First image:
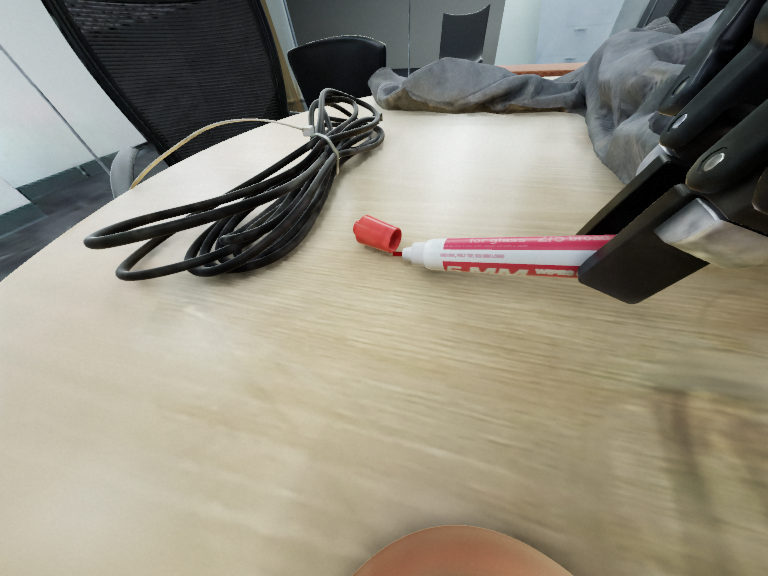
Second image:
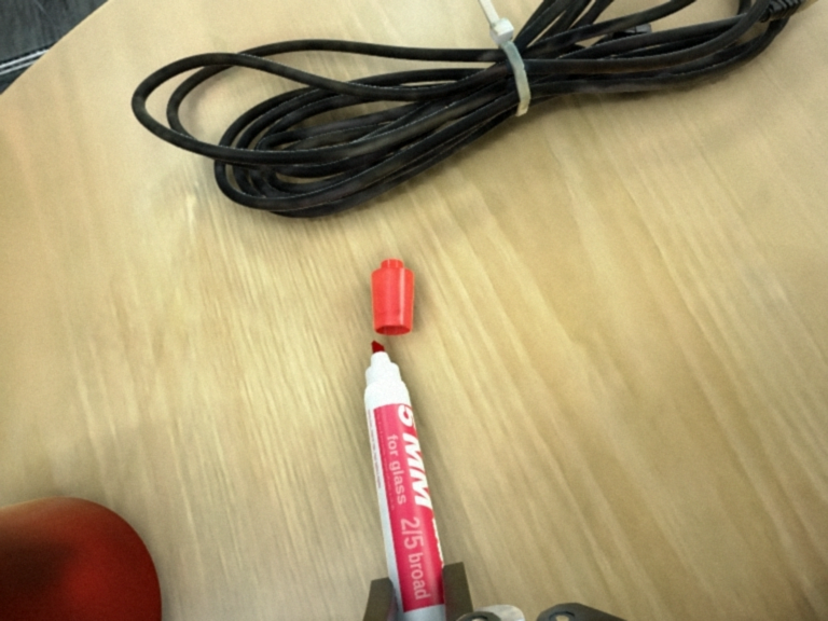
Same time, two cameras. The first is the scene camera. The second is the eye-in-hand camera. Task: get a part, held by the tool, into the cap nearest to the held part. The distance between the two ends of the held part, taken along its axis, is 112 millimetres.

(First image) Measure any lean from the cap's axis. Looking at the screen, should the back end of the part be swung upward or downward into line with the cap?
downward

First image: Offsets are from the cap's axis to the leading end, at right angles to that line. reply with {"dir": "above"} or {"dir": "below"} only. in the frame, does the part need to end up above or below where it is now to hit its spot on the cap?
{"dir": "above"}

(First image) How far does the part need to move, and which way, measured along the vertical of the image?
7.2 mm toward the top

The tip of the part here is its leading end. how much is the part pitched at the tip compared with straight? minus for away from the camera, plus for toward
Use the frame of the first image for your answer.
-2°

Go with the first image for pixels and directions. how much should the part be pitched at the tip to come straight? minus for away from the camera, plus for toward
+2°

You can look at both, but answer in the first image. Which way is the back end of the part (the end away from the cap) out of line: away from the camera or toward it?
Toward it

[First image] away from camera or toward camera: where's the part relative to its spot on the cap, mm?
toward camera, 3.3 mm

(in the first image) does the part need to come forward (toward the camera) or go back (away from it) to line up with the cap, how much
back, 3.3 mm
